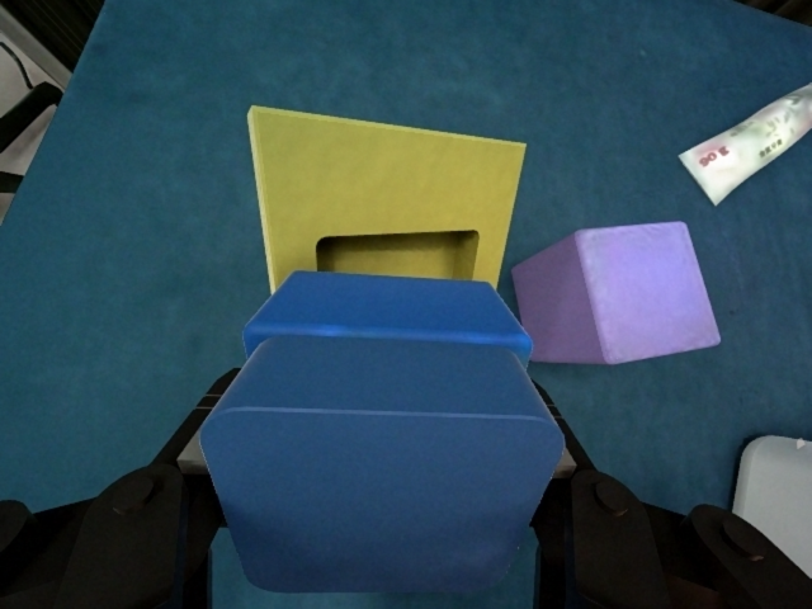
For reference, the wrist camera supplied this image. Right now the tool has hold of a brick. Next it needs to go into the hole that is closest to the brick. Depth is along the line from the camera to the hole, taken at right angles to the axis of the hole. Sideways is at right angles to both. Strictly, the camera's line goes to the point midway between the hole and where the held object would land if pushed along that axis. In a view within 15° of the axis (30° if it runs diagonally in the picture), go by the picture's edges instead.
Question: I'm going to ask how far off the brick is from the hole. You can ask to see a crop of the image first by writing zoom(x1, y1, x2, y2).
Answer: zoom(80, 129, 560, 609)
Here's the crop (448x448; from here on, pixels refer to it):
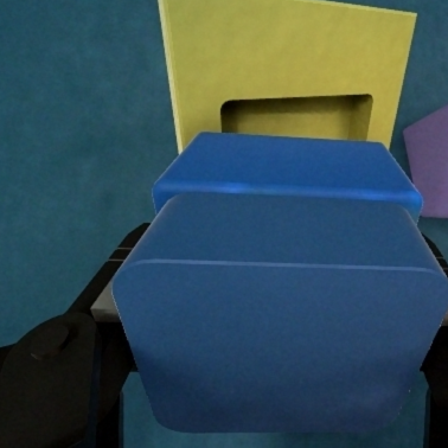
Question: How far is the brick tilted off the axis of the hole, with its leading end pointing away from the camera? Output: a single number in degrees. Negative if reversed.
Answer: 15
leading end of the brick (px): [288, 214]
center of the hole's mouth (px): [302, 173]
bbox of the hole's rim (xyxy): [219, 93, 374, 254]
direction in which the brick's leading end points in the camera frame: [-0.03, -0.45, 0.89]
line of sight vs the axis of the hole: 39 degrees
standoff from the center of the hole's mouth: 14.9 mm
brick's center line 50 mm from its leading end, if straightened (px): [377, 330]
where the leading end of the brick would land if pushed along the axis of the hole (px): [273, 195]
